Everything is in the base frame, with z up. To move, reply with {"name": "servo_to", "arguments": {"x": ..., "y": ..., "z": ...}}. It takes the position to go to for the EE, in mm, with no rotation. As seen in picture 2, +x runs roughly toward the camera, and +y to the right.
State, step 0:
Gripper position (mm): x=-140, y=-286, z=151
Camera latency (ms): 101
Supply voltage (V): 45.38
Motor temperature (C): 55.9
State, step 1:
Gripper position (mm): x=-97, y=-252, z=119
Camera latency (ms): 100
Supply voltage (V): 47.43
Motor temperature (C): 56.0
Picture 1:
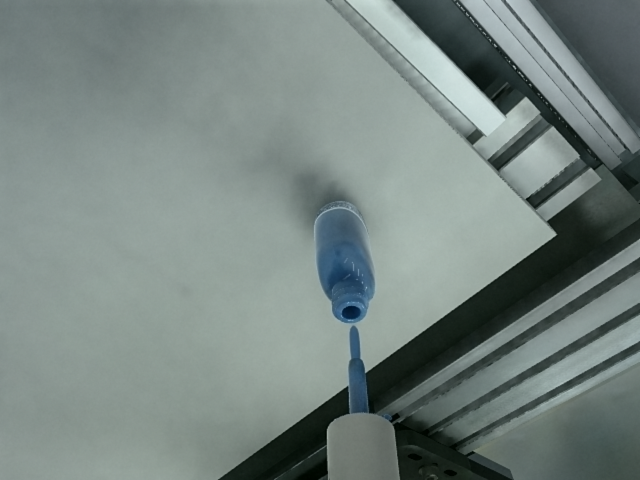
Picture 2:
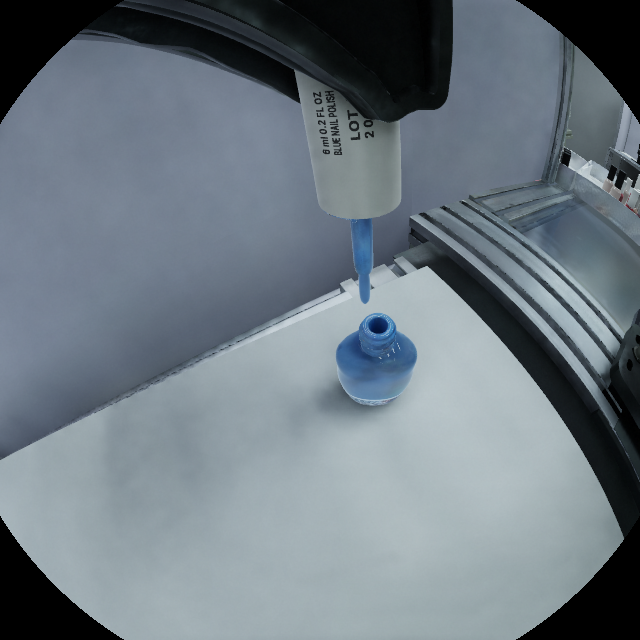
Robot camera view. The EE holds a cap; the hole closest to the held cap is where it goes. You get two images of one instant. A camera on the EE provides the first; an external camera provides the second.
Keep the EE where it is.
{"name": "servo_to", "arguments": {"x": -97, "y": -252, "z": 119}}
